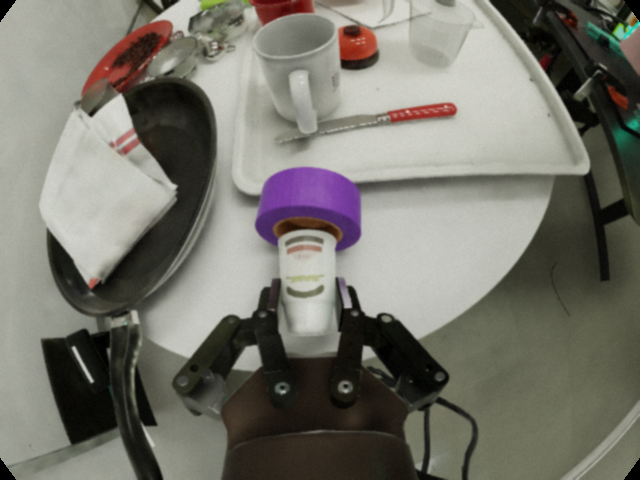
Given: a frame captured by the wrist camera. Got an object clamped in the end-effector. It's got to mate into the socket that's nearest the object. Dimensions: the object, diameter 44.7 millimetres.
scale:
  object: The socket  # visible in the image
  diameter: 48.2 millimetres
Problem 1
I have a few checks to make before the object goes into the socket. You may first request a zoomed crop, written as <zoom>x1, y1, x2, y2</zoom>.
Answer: <zoom>200, 200, 400, 400</zoom>
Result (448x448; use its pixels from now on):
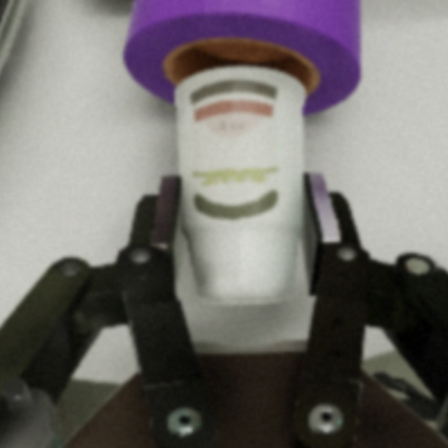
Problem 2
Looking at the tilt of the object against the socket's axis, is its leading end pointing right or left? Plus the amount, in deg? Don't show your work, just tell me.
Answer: left, 6 degrees
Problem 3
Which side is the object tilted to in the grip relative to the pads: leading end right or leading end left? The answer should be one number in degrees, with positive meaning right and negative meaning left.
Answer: -1
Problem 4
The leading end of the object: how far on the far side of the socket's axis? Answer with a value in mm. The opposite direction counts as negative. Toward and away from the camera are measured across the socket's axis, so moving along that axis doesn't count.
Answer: 5.0
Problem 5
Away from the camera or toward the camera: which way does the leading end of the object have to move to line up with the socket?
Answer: toward
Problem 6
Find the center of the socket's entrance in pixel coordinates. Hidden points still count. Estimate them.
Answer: (241, 76)
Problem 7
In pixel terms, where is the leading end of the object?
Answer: (239, 93)
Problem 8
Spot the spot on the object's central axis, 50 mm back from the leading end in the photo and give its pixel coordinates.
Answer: (243, 238)
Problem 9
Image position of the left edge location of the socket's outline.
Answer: (170, 69)
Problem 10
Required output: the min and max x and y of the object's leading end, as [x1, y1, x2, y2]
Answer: [174, 64, 304, 116]
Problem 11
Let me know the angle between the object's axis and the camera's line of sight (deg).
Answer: 67 degrees
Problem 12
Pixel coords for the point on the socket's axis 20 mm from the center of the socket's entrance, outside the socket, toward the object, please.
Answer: (235, 131)
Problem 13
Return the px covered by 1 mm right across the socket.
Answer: 3.0
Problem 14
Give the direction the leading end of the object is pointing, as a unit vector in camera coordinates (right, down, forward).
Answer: [-0.04, -0.92, 0.40]
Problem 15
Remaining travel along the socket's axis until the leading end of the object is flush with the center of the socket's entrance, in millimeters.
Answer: 4.1 mm
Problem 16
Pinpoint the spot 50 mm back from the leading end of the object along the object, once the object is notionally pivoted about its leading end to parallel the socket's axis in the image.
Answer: (227, 237)
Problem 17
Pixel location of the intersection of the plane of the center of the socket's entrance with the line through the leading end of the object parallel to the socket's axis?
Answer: (240, 82)
